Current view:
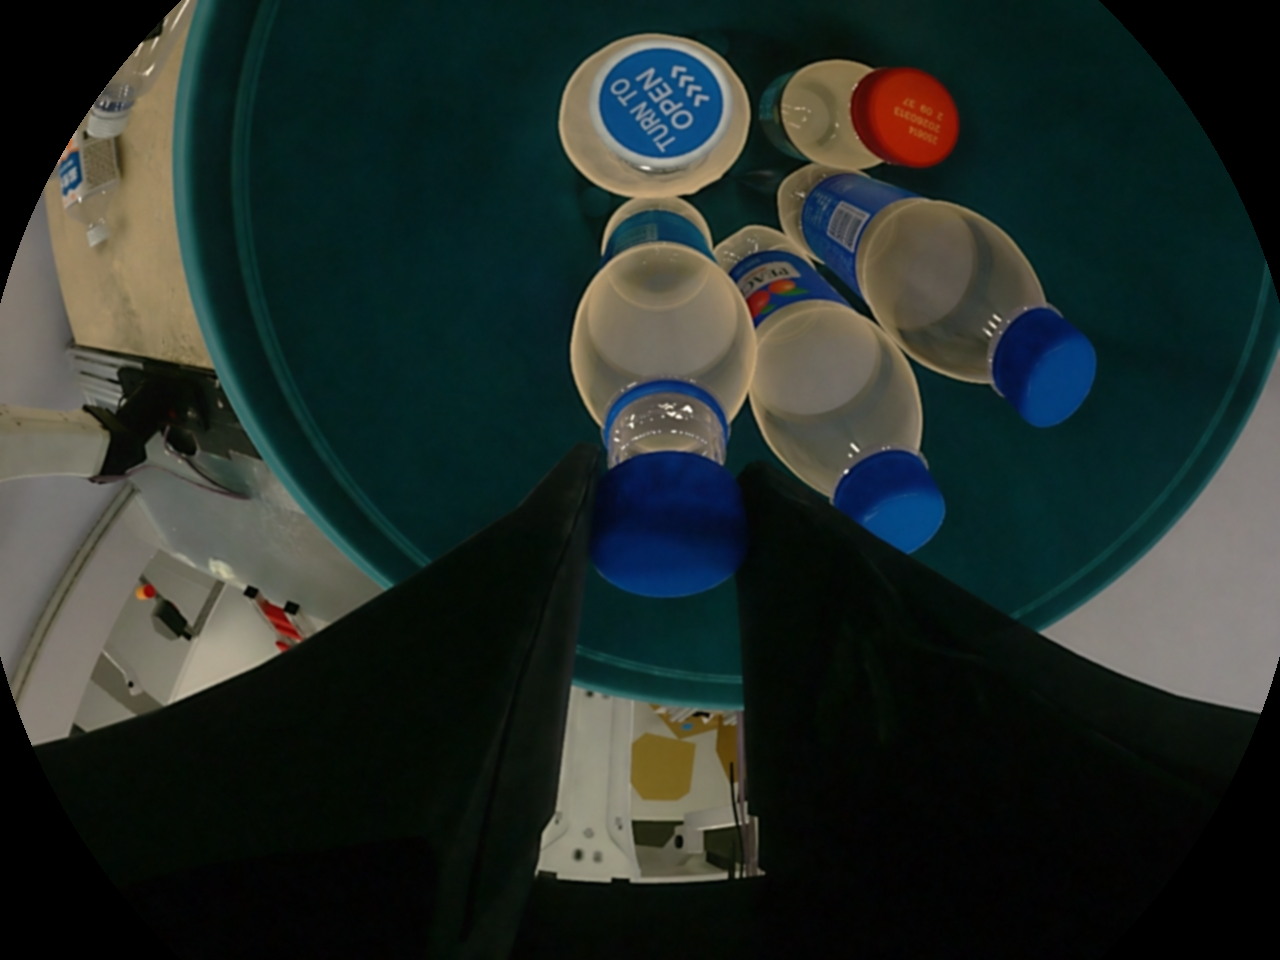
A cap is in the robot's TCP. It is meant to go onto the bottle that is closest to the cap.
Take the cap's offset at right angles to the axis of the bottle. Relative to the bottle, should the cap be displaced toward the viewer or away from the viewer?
Away from the viewer
